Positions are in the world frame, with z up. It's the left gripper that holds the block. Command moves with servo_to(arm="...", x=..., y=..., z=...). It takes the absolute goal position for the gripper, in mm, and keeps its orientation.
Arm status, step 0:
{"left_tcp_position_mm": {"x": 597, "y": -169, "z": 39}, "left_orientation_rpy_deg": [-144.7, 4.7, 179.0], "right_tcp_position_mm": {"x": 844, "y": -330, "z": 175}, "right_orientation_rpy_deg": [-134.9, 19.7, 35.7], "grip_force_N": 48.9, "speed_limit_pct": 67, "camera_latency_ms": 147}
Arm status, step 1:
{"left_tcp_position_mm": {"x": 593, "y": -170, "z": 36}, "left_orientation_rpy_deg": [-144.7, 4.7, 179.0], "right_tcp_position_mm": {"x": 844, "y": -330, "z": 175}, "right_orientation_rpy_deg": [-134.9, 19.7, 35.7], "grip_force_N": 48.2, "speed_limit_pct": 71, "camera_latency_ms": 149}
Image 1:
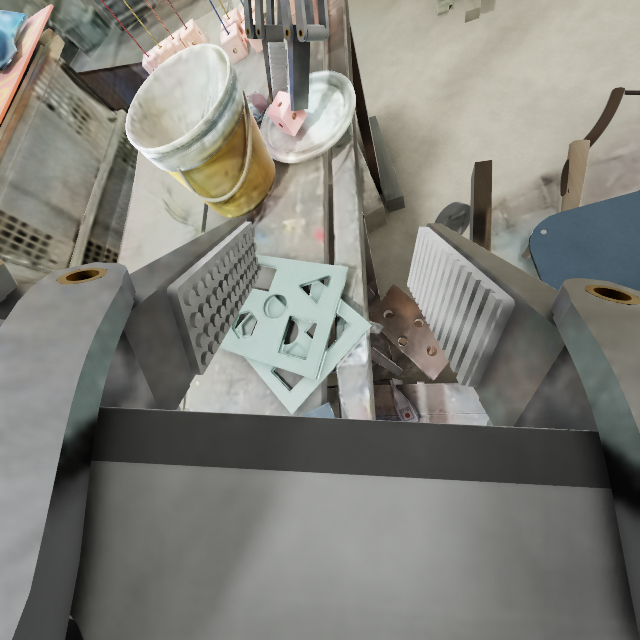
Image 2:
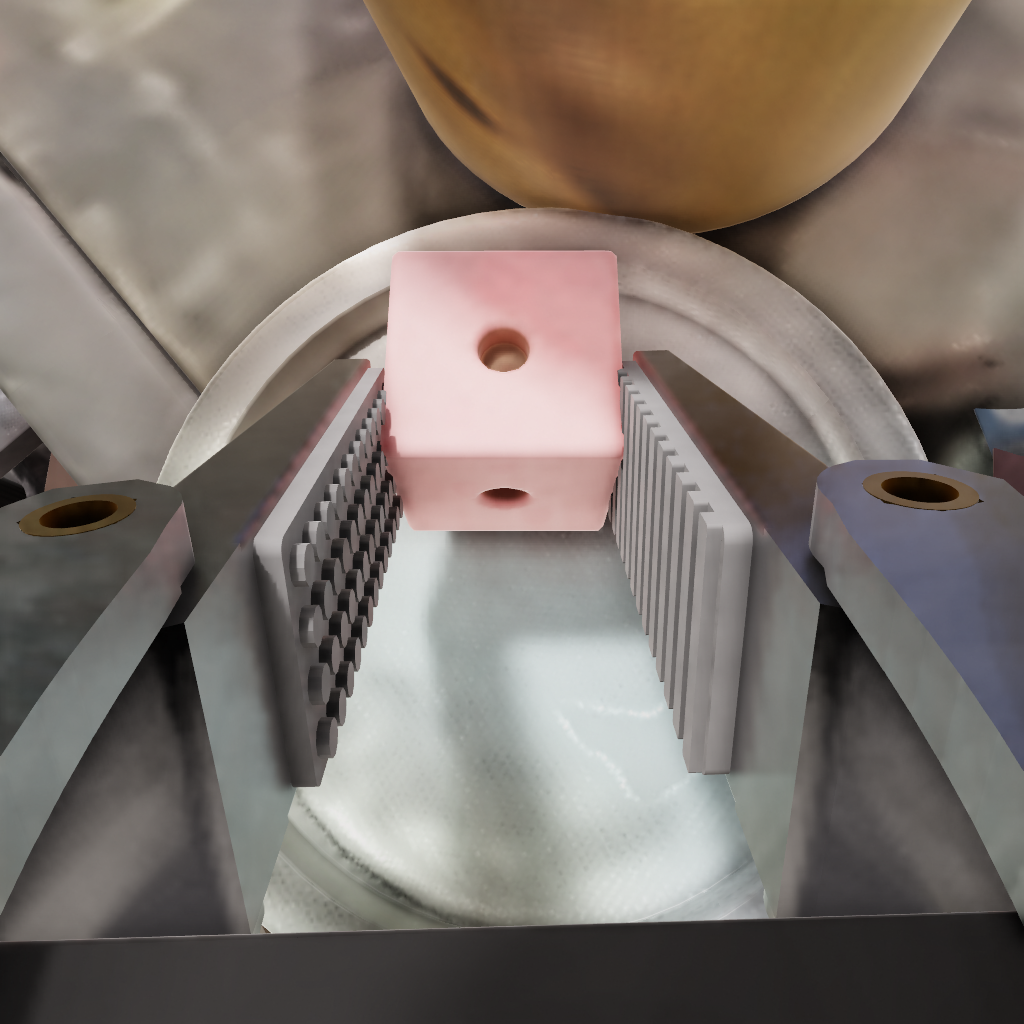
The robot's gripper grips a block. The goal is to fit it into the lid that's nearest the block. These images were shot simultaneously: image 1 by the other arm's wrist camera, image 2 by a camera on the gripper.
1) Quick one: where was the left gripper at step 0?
{"x": 597, "y": -169, "z": 39}

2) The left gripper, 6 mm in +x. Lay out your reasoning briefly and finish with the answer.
Now at {"x": 593, "y": -170, "z": 36}
Move by {"x": 6, "y": 0, "z": 0}
x: 593 + 6 = 599
y: -170 + 0 = -170
z: 36 + 0 = 36
Answer: servo_to(arm="left", x=599, y=-170, z=36)
